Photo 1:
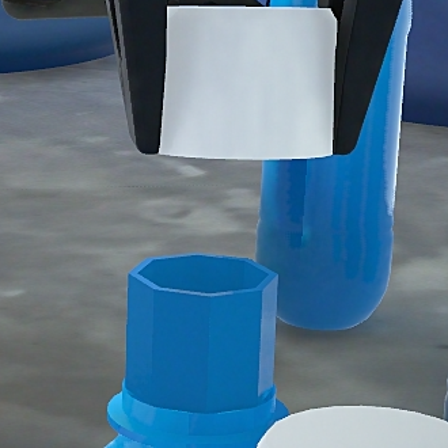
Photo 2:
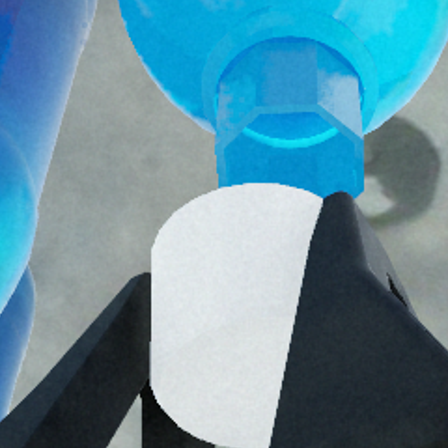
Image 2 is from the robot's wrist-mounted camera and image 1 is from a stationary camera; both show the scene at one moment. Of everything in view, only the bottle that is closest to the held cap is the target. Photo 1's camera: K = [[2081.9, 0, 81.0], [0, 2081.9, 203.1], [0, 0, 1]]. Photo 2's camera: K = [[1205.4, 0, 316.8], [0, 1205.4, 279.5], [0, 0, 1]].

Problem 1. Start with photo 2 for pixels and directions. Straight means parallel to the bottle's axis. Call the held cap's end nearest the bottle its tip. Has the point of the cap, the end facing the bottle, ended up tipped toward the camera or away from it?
Toward the camera
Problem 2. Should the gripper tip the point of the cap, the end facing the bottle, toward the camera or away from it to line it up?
Away from it
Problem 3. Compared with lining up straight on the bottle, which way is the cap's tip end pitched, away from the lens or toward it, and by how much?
Toward the lens, 8°
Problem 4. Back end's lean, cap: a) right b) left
a
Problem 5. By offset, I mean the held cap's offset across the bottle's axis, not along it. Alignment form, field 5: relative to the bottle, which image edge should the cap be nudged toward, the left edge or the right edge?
Right edge
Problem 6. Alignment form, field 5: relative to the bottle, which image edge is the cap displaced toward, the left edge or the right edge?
Left edge
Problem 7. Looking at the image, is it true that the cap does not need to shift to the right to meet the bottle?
No
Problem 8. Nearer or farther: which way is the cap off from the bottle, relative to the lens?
Farther
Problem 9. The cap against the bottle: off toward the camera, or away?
away
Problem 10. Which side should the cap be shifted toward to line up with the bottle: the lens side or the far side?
the lens side
